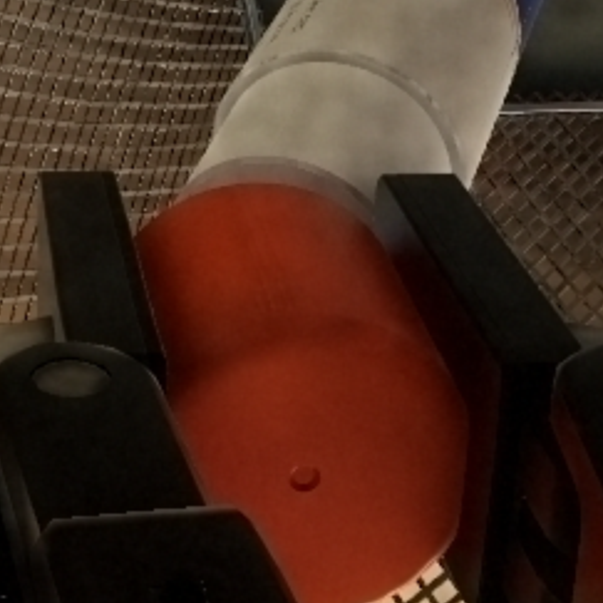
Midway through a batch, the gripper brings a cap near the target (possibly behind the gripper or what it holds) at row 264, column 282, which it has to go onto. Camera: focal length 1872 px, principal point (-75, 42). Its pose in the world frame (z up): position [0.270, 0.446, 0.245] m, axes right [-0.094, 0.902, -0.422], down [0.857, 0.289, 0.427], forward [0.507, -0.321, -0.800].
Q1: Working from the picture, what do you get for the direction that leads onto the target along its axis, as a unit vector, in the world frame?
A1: [0.00, 0.00, -1.00]

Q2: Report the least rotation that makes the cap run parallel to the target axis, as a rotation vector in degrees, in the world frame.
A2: [23, 12, 0]

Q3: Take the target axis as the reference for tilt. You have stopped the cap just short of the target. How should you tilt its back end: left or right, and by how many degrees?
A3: Left, 20.2°

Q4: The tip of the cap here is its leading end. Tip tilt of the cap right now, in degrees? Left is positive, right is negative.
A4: +20.2°

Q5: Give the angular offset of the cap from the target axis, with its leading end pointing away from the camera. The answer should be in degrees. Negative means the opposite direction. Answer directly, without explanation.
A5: 17.4

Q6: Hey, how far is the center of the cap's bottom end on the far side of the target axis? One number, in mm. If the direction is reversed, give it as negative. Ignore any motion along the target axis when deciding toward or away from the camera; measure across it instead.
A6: -0.6
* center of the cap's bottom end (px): (249, 321)
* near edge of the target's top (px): (330, 171)
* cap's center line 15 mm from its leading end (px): (279, 406)
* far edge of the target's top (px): (237, 350)
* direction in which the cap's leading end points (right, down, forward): [0.00, -0.32, 0.95]
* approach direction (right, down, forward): [0.42, -0.43, 0.80]
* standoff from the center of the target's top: 10.6 mm
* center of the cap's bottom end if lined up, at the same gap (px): (250, 327)
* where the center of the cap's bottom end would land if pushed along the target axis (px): (282, 258)
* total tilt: 26.5°
